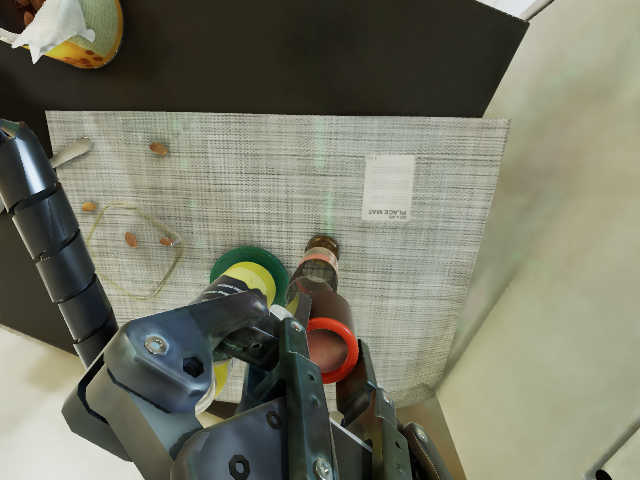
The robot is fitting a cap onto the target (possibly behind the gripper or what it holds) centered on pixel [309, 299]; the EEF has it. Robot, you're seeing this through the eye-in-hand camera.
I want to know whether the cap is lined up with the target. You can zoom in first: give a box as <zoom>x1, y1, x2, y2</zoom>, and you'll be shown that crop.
<zoom>240, 240, 390, 390</zoom>
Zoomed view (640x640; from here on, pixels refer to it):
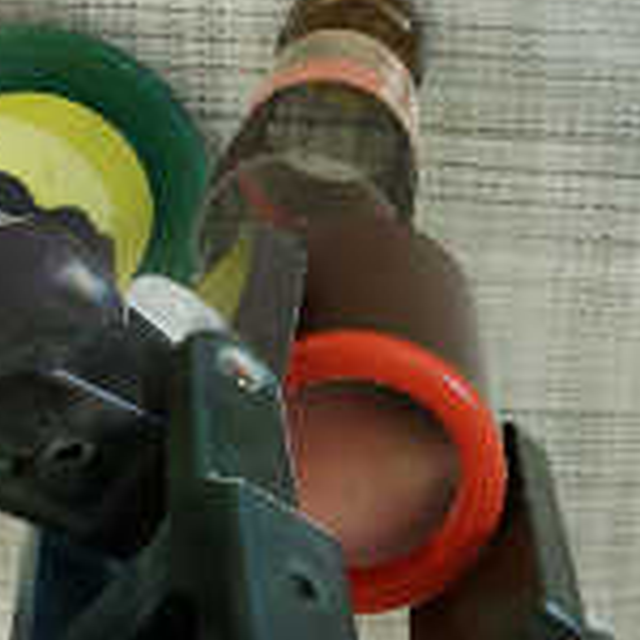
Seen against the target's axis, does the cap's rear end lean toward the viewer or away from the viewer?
Toward
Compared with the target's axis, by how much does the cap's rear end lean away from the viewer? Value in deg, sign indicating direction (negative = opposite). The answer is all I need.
-2
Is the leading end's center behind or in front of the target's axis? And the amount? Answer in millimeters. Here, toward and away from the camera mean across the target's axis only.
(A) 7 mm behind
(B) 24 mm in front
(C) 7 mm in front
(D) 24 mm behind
A
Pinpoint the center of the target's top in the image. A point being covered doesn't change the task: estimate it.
(296, 252)
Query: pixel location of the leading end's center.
(351, 334)
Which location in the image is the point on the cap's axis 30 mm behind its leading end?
(340, 449)
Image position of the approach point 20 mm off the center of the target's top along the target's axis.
(276, 317)
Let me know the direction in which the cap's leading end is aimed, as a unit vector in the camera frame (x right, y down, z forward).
[0.05, -0.22, 0.97]
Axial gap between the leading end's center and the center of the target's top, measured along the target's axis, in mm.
7 mm
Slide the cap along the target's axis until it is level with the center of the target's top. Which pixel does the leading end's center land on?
(355, 312)
